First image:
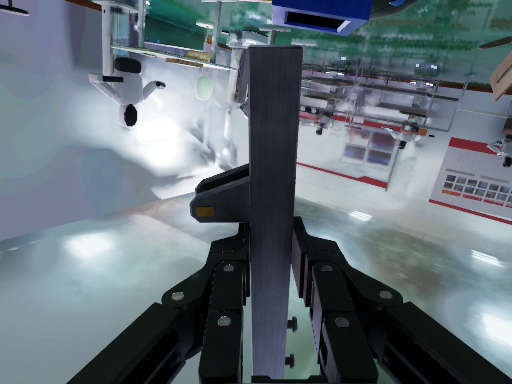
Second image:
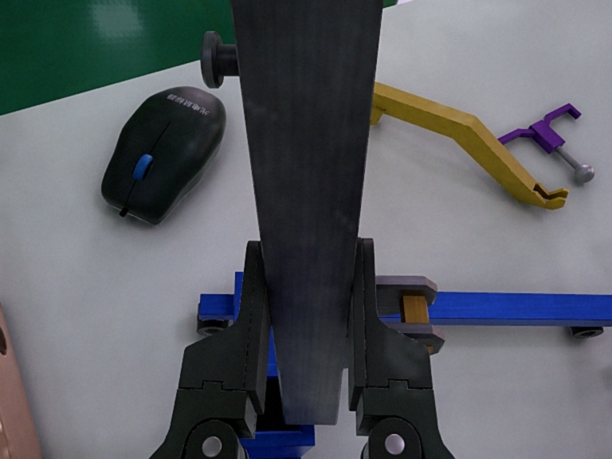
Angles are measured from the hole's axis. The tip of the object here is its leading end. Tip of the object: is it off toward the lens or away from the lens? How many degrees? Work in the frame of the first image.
Toward the lens, 10°
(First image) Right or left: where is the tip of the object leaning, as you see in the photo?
left
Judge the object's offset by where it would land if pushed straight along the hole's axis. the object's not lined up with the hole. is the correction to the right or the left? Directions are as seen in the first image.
to the right
